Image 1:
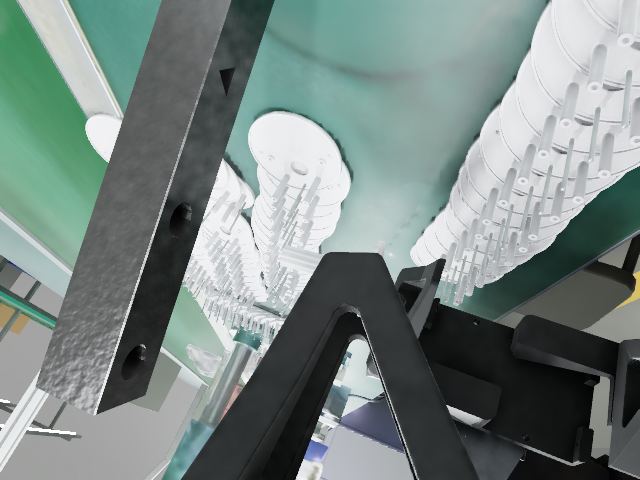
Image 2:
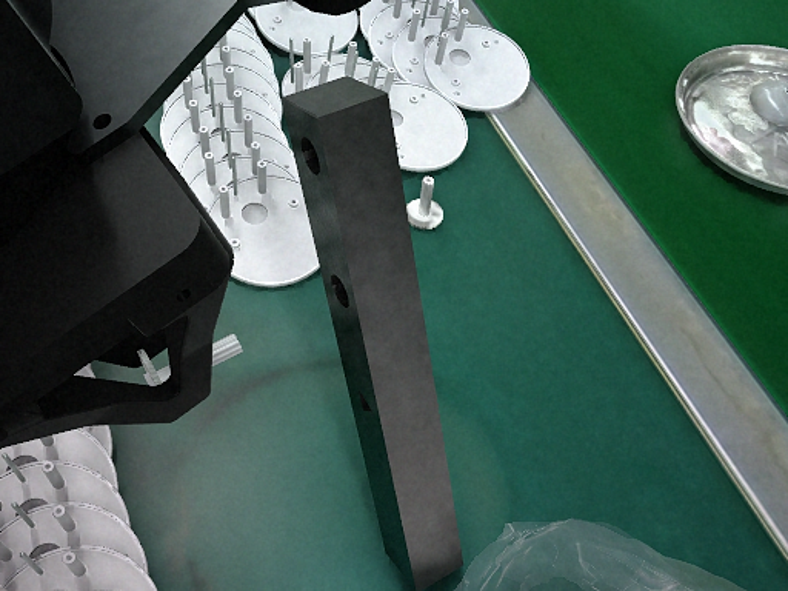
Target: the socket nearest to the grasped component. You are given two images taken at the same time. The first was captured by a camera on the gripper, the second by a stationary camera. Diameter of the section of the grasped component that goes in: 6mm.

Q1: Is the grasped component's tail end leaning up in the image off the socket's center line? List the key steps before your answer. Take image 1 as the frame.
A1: Leading end at [283, 255]
10 mm back along its center line: [317, 264]
If it were straight, that would be at [317, 266]
The difference has a component of 2.2 px up in the image
At about 3.67 px/mm, that's 2.2 / 3.67 = 0.6 mm
Its tail end leans asin(0.6 / 10) = 3° that way, so its leading end points down in the image
Answer: Yes
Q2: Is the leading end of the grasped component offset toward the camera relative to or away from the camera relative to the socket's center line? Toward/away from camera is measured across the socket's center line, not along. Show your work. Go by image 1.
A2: Image 1: leading end at [283, 255], socket at [180, 220]
Image 2: leading end at [237, 342], socket at [339, 291]
Let g be the gap along the axis, d the offset away from image 1's camera, and s the offset downward in image 1
s ≈ 0.0 mm
In image 1 it looks 29.1 mm out along the axis: 0.86 g + 0.51 d = 29.1
In image 2 it looks 1.9 mm across the axis (down is positive): -0.59 d - 0.81 s = 1.9
Solving: g = 35.7 mm, d = -3.2 mm
Answer: Toward
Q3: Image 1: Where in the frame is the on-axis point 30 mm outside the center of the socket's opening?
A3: [269, 250]
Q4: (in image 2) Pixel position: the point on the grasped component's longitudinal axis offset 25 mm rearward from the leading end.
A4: [157, 382]
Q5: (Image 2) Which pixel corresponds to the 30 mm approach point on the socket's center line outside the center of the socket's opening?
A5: [251, 329]
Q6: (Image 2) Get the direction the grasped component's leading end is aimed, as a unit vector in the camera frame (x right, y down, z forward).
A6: [0.84, -0.43, 0.33]
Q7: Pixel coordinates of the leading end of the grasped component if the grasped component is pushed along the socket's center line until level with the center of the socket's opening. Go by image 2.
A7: [344, 295]
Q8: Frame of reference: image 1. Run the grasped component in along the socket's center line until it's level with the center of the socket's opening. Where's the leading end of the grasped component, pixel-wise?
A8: [175, 218]
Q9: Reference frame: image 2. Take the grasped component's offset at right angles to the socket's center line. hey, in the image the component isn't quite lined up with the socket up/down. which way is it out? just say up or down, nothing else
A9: down
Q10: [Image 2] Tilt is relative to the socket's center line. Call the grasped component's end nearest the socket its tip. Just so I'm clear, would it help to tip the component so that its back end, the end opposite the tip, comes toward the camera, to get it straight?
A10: Yes
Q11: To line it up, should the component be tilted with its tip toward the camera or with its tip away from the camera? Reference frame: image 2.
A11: Tilt it 2° with its tip away from the camera.
